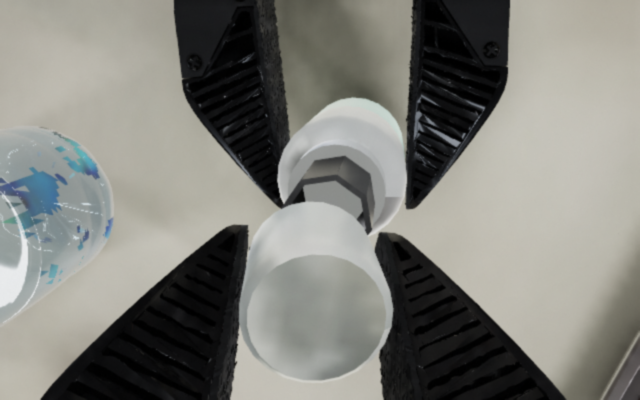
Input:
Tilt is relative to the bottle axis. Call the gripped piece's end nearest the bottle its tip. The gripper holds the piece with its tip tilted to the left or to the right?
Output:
The tip is tilted to the left.
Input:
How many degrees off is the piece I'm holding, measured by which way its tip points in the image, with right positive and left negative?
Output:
-10°
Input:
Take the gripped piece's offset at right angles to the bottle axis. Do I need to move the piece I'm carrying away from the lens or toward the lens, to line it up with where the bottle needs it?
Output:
I need to move it toward the lens.
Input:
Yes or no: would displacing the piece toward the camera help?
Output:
Yes
